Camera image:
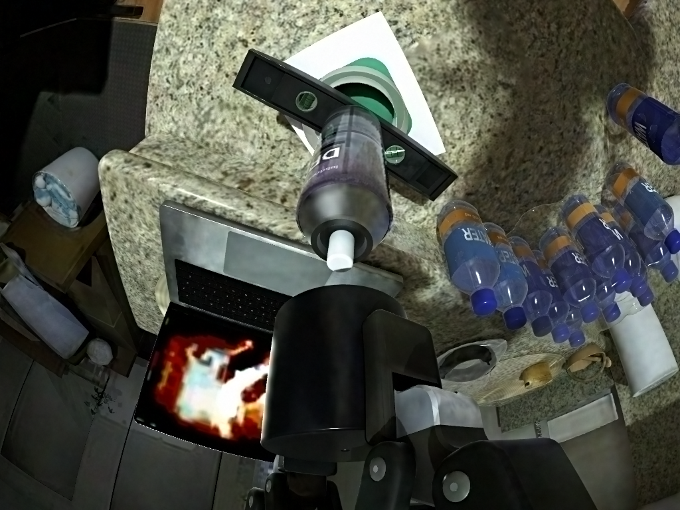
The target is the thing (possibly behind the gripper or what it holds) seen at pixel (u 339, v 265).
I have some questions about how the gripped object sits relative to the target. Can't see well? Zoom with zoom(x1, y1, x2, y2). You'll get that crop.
zoom(170, 240, 410, 480)
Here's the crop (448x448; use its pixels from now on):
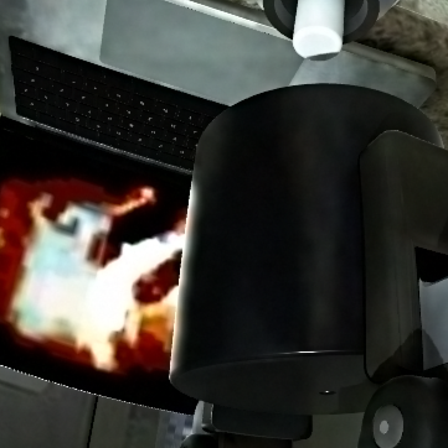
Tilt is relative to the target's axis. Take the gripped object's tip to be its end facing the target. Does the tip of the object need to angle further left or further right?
Further right
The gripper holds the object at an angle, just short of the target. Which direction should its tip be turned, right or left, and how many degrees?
Right, 5.1 degrees
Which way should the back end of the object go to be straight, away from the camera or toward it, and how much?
Away from the camera, 5.3 degrees.
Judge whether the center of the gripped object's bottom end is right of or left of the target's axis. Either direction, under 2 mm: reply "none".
Right
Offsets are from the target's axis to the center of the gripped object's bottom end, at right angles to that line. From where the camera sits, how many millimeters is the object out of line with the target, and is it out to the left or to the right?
2.9 mm, to the right
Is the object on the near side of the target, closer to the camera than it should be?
No
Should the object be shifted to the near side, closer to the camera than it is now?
Yes
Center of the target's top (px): (317, 47)
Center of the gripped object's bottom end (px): (320, 167)
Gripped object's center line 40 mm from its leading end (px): (326, 355)
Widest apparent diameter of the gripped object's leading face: 247 px
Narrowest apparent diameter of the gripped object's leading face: 143 px
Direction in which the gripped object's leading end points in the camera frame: [-0.03, -0.65, 0.76]
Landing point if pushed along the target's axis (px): (328, 56)
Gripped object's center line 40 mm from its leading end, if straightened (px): (304, 359)
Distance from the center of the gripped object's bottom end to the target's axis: 4.1 mm
